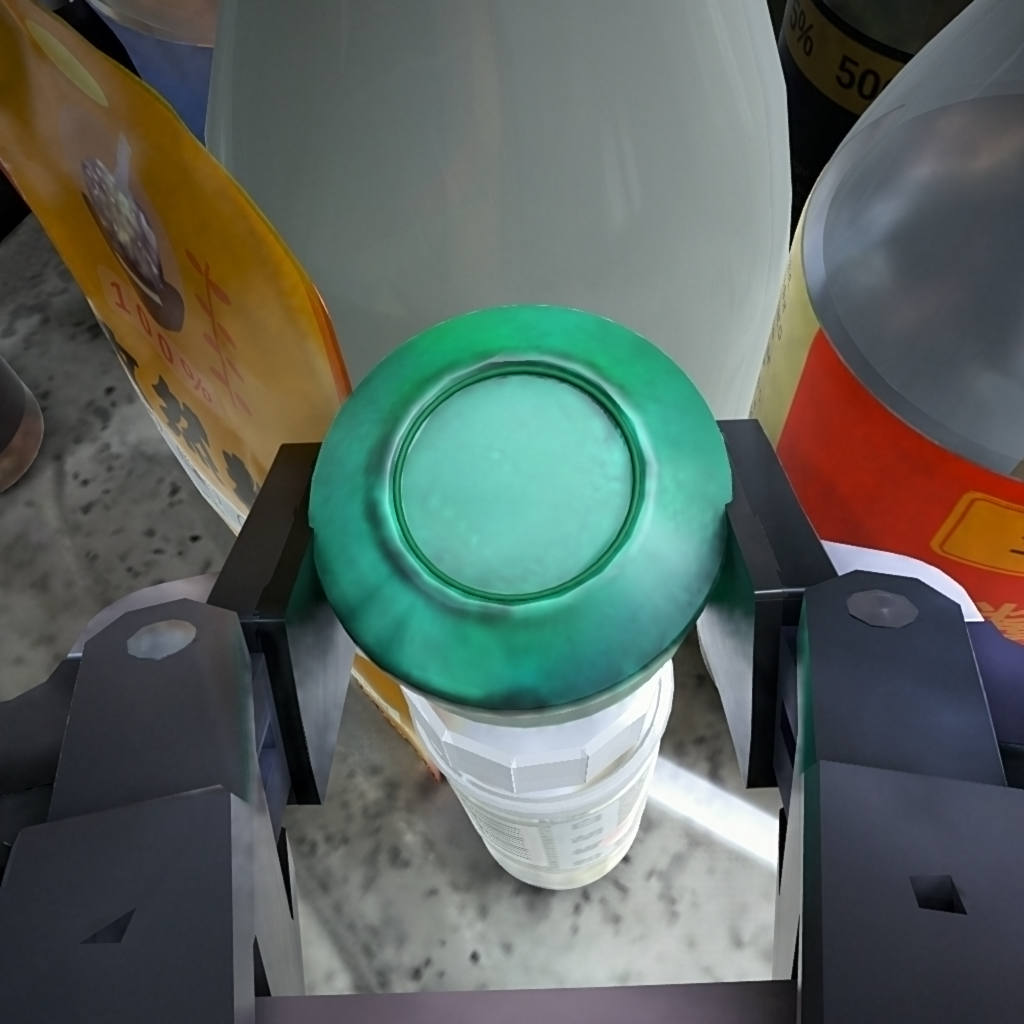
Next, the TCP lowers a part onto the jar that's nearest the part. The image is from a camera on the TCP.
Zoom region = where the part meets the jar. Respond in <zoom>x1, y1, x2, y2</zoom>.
<zoom>210, 280, 810, 880</zoom>
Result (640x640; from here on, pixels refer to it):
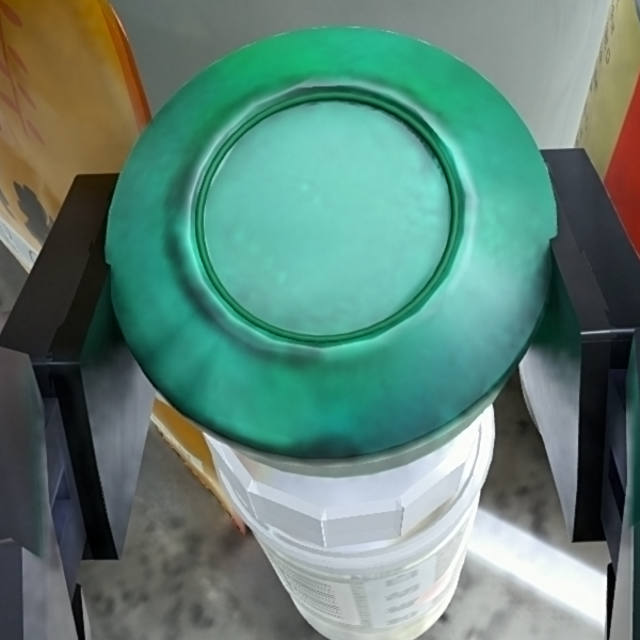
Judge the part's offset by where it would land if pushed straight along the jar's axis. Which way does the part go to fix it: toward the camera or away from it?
Toward the camera, 1.7 mm.
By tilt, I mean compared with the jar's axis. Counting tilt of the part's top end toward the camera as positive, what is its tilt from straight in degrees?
7°
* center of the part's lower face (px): [340, 280]
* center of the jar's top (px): [341, 371]
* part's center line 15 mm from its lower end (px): [337, 227]
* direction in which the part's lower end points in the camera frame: [0.04, 0.35, 0.94]
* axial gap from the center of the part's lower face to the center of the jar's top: 21.7 mm
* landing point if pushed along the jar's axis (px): [346, 357]
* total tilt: 7°
